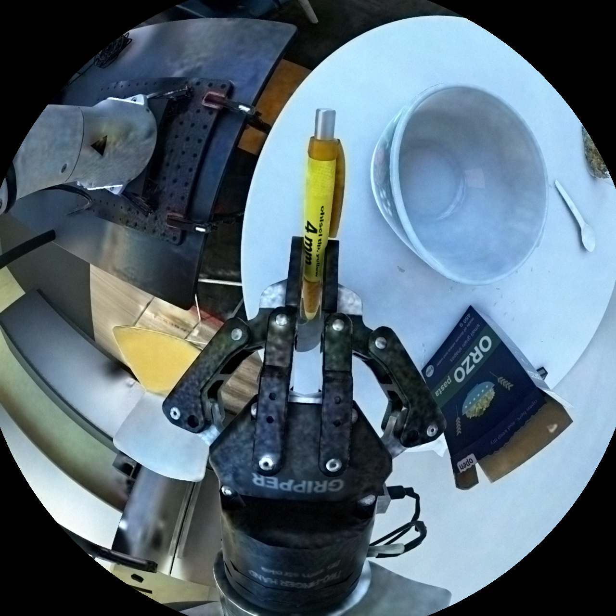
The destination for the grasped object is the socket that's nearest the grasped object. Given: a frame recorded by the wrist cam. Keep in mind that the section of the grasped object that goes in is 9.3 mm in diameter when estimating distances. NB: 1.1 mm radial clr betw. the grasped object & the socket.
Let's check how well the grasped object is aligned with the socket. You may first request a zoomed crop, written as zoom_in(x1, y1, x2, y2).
zoom_in(250, 270, 350, 370)
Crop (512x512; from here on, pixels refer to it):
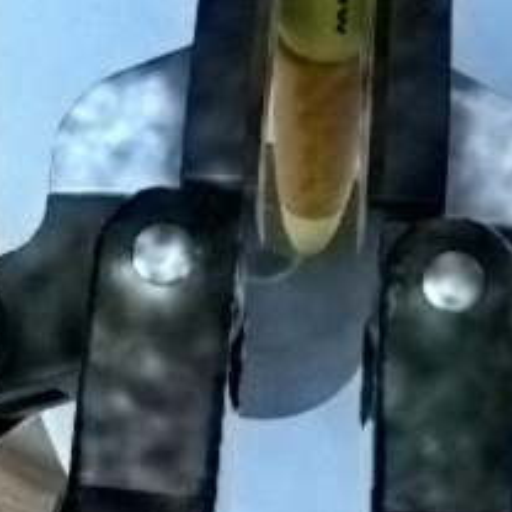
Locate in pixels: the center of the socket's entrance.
[261, 242]
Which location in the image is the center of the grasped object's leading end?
[309, 241]
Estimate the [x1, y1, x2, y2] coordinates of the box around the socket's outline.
[222, 209, 299, 277]
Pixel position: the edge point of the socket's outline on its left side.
[222, 242]
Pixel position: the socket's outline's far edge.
[261, 209]
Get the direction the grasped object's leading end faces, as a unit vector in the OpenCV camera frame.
[-0.03, 0.52, 0.85]
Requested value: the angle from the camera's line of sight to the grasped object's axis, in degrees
29°
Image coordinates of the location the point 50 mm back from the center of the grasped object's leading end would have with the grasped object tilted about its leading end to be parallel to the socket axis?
[317, 25]
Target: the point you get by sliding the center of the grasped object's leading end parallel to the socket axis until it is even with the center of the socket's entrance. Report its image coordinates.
[309, 245]
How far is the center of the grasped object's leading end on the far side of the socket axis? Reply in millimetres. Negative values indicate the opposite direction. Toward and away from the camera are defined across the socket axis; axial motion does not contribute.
0
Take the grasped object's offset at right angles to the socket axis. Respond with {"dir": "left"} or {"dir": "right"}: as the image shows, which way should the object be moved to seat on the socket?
{"dir": "left"}
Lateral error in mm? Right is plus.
7 mm
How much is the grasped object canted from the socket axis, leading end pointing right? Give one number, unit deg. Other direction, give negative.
-1
